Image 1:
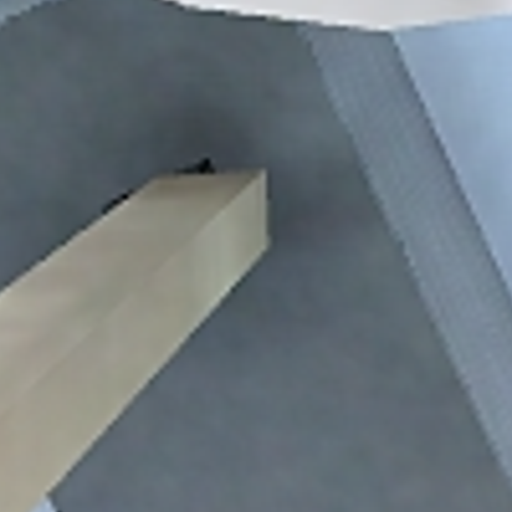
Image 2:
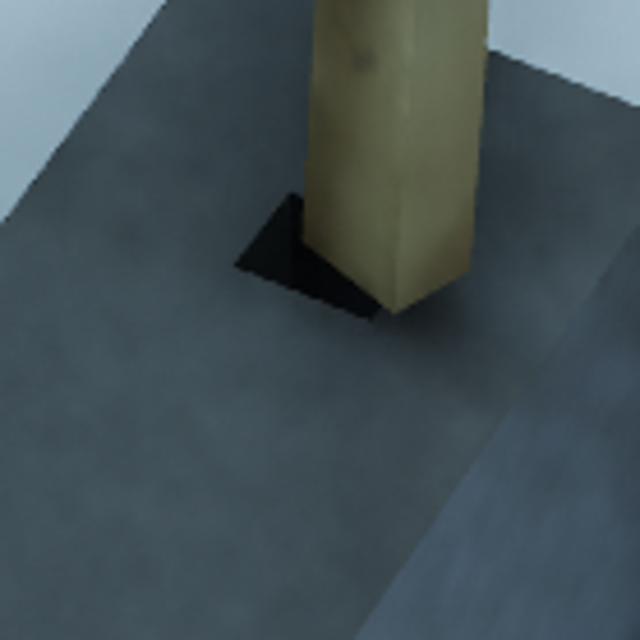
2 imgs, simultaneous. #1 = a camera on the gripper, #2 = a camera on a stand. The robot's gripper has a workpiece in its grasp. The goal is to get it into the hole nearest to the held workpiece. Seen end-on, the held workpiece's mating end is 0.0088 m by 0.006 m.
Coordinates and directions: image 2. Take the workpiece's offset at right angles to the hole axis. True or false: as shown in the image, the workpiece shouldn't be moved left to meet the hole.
False
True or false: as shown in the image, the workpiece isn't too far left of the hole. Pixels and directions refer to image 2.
True
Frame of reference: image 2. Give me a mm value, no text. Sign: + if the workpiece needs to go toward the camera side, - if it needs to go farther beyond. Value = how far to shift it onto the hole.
-2.0
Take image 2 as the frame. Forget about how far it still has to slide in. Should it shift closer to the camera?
No
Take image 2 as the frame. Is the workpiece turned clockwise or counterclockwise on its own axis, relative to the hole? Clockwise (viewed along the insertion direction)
clockwise
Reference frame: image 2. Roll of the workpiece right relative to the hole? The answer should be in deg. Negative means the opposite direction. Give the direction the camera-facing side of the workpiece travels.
-20.2
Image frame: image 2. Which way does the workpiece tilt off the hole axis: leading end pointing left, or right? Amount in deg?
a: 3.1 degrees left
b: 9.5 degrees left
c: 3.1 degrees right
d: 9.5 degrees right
a
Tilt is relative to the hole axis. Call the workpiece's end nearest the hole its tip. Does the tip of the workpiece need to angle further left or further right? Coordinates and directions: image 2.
Further right
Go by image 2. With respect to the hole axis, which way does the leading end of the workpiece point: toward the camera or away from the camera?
toward
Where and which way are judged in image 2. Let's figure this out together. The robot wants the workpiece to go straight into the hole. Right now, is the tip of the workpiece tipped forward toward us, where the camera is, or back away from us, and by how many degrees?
Forward toward us, 3.9 degrees.
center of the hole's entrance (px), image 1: (171, 222)
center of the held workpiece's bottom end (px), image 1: (213, 210)
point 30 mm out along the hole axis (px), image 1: (106, 321)
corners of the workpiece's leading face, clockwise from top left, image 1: (156, 175), (265, 169), (271, 245), (162, 251)
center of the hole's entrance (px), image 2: (330, 256)
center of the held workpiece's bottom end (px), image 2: (385, 257)
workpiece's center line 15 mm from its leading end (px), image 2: (396, 81)
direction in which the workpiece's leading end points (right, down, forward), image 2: [-0.02, 0.70, 0.71]
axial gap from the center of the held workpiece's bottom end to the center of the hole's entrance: 2.1 mm
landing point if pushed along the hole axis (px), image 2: (385, 280)
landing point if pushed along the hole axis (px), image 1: (217, 204)
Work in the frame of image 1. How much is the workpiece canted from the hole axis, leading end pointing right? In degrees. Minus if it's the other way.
1.4
